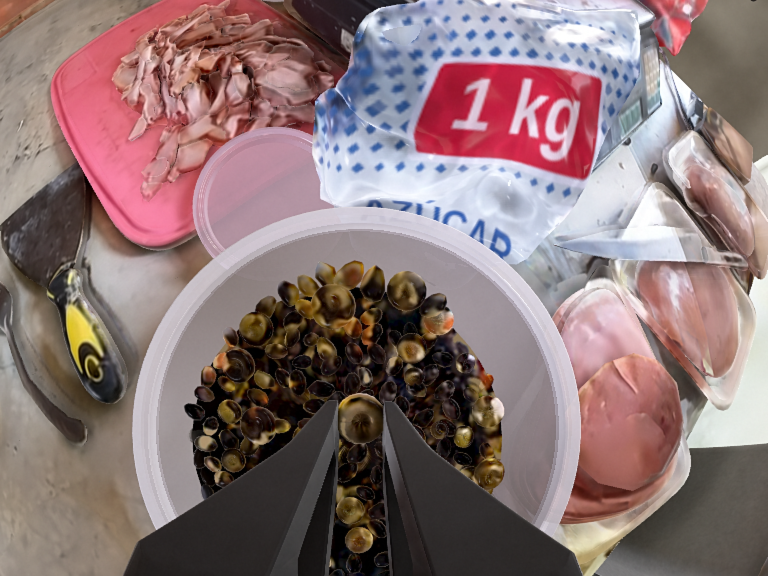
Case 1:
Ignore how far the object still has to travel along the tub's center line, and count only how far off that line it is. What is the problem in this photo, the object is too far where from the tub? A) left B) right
A

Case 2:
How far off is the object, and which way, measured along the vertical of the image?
7 mm toward the top

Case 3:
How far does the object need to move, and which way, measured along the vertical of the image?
7 mm toward the bottom

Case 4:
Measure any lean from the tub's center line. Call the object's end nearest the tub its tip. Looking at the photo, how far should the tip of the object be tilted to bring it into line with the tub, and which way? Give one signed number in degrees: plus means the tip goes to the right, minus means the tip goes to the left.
5°

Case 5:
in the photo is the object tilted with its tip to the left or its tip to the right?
left

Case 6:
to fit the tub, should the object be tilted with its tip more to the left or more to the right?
right

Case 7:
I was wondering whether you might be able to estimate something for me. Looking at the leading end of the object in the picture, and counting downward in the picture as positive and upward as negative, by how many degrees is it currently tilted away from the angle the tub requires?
-21°

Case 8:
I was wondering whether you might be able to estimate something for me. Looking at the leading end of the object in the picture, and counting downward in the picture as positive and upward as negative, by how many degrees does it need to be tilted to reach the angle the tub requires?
+21°
